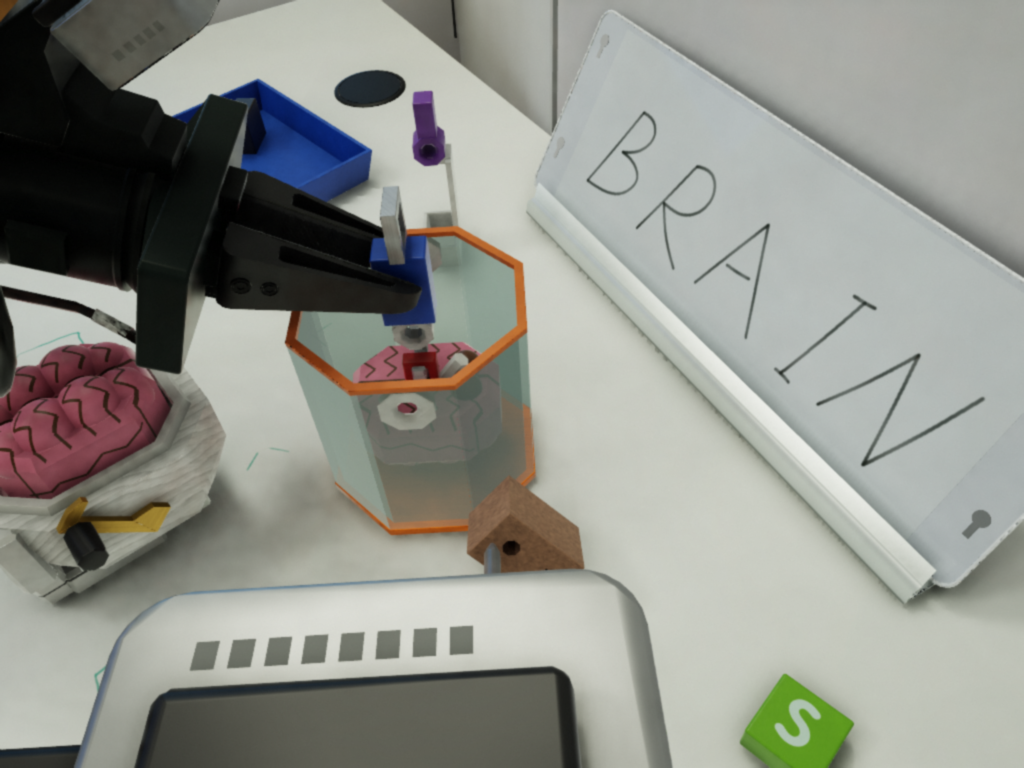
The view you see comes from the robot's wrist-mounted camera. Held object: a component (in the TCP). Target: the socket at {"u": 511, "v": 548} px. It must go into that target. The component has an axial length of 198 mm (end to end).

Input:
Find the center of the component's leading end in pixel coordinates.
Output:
(492, 544)
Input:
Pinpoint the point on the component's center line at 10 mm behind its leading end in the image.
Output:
(492, 560)
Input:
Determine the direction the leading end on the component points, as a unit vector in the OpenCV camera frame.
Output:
[-0.03, -0.39, 0.92]
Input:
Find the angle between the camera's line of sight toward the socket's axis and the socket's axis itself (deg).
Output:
36.7
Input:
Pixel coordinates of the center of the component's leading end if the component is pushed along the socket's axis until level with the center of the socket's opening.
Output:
(492, 531)
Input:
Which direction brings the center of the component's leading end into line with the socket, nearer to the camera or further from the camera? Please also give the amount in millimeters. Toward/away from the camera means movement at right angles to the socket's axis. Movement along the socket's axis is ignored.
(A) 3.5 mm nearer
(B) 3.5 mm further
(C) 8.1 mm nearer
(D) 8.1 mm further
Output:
D
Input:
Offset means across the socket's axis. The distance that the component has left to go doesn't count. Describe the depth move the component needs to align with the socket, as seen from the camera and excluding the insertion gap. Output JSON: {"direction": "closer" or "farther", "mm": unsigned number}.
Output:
{"direction": "farther", "mm": 8.1}
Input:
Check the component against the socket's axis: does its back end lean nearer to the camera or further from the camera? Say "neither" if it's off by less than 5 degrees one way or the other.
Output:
neither
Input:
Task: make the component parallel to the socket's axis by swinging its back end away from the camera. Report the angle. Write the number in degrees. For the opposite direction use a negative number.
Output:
2.5
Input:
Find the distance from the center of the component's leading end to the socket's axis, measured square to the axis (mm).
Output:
11.0
